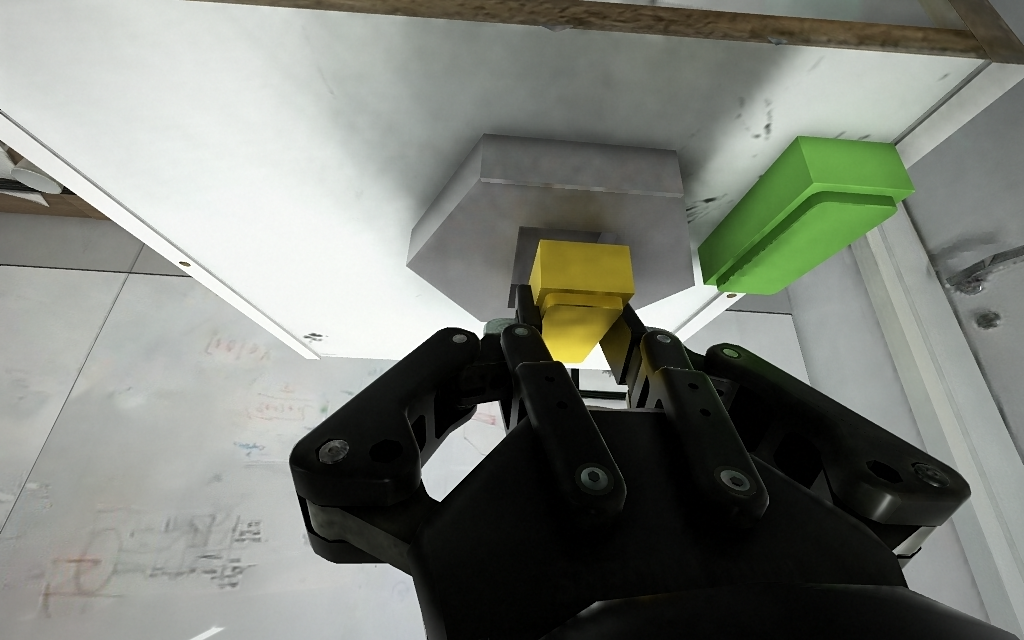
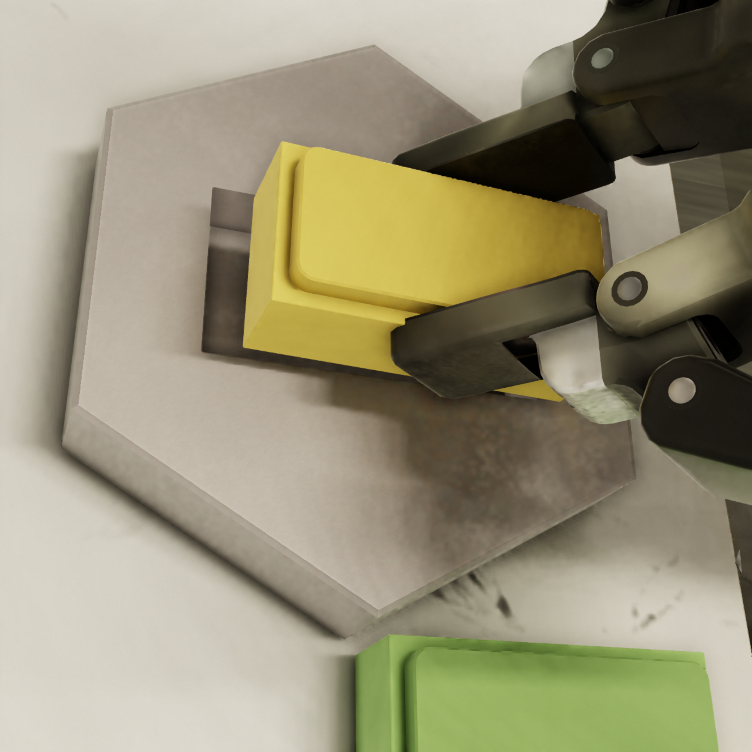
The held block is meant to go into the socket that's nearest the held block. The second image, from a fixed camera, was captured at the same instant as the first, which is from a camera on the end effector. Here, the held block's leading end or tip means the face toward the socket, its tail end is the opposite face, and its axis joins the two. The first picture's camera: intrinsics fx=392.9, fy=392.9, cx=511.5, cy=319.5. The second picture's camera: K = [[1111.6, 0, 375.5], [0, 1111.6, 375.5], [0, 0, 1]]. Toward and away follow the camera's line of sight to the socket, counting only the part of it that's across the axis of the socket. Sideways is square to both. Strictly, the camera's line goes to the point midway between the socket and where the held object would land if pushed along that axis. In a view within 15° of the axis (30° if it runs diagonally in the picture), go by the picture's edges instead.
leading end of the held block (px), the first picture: (565, 287)
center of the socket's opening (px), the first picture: (553, 277)
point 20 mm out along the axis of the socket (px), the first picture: (553, 318)
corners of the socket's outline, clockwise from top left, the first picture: (519, 226), (618, 233), (576, 312), (507, 307)
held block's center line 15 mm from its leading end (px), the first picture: (566, 319)
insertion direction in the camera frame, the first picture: [0.03, -0.91, 0.40]
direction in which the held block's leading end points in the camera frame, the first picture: [0.02, -0.91, 0.42]
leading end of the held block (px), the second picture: (409, 301)
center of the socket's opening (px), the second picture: (376, 294)
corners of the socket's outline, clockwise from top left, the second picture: (212, 186), (526, 246), (537, 400), (201, 351)
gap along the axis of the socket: 7.0 mm
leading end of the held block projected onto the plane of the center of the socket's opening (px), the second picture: (396, 317)
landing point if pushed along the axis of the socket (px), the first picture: (565, 272)
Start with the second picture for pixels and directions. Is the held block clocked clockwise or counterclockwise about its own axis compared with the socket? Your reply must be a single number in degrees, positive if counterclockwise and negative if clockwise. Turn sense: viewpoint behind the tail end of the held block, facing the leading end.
-1
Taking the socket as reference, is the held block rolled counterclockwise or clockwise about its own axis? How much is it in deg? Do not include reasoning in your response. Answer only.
1° clockwise
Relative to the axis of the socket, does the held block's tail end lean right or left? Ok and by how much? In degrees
1° right
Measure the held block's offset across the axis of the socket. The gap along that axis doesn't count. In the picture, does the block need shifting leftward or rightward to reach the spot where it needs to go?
It needs shifting leftward.
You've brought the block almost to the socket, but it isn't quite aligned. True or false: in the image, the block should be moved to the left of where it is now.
True
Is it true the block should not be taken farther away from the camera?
No
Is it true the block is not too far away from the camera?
Yes
